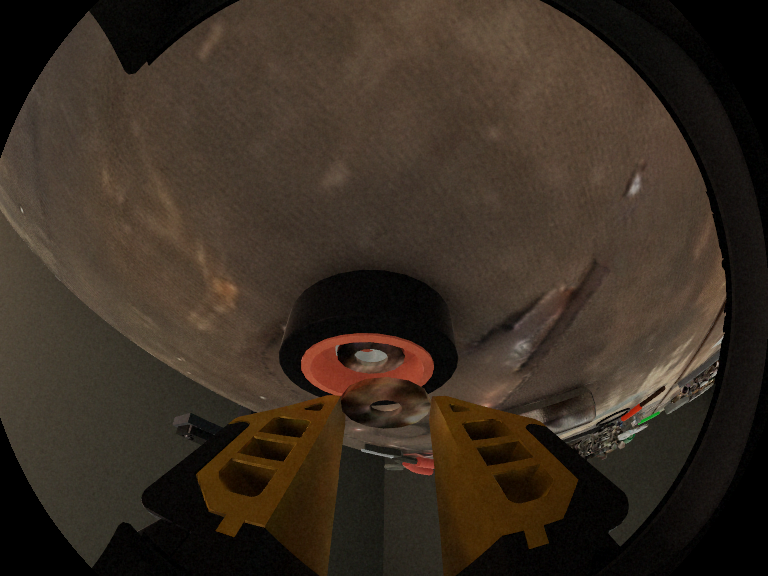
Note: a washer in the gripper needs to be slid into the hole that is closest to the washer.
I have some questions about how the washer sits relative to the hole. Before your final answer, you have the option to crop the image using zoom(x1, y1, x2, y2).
zoom(270, 250, 520, 500)
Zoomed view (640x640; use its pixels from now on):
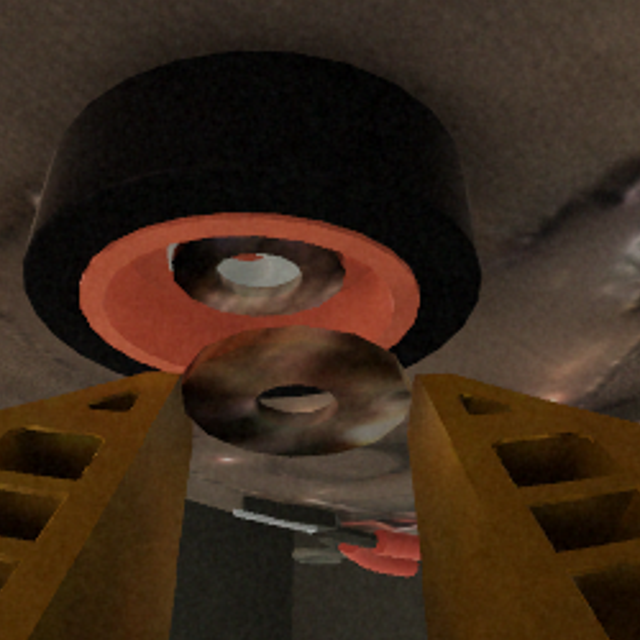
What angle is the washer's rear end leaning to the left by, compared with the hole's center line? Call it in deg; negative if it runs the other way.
1
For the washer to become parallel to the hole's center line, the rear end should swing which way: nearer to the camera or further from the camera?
further
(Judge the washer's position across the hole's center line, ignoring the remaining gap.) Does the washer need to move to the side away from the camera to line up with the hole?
Yes
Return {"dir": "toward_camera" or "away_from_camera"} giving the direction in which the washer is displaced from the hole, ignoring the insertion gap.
{"dir": "toward_camera"}
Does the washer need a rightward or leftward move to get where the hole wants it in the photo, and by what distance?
Leftward, 7.2 mm
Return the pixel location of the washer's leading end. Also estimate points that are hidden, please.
(296, 392)
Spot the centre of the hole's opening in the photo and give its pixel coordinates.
(246, 318)
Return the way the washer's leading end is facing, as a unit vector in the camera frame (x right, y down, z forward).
[0.01, -0.56, 0.83]
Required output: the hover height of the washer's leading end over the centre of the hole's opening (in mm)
14.1
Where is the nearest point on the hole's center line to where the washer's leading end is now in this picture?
(242, 405)
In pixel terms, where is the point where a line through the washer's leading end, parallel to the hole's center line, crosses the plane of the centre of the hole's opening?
(296, 301)
